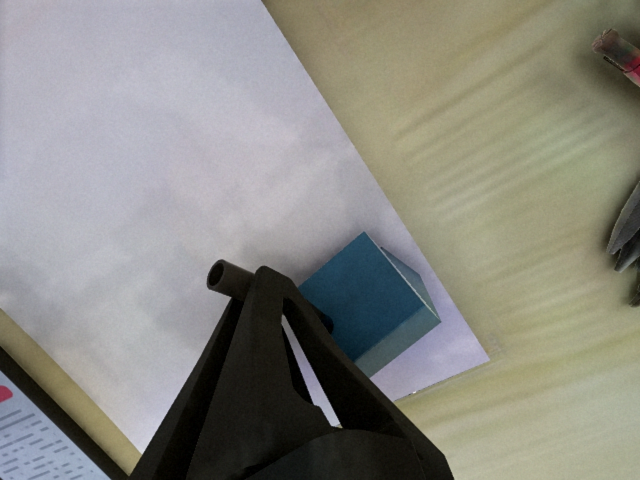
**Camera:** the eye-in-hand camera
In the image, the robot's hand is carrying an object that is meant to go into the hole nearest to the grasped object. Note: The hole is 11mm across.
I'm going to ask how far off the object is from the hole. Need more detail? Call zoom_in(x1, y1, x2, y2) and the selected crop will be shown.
zoom_in(290, 280, 390, 380)
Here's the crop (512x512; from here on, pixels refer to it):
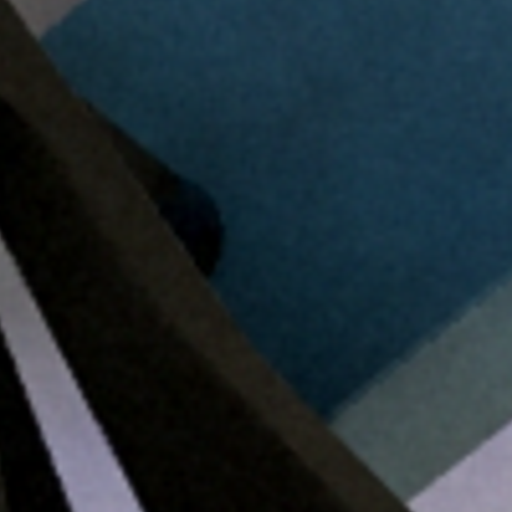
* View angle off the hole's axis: 33°

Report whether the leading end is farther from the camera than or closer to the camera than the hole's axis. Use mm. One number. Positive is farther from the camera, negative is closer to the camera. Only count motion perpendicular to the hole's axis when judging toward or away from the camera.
1.8

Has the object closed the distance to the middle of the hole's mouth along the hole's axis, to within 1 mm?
Yes

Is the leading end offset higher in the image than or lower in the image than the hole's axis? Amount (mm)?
Higher, 3.9 mm

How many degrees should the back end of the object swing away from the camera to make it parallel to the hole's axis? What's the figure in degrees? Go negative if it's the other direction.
-11
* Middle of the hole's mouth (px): (161, 242)
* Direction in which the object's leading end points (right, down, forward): [0.67, 0.40, 0.63]
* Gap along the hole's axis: 0.3 mm
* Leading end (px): (165, 188)
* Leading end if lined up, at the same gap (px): (159, 241)
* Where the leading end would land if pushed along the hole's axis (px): (167, 189)
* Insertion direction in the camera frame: [0.50, 0.43, 0.76]
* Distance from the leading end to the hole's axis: 4.3 mm
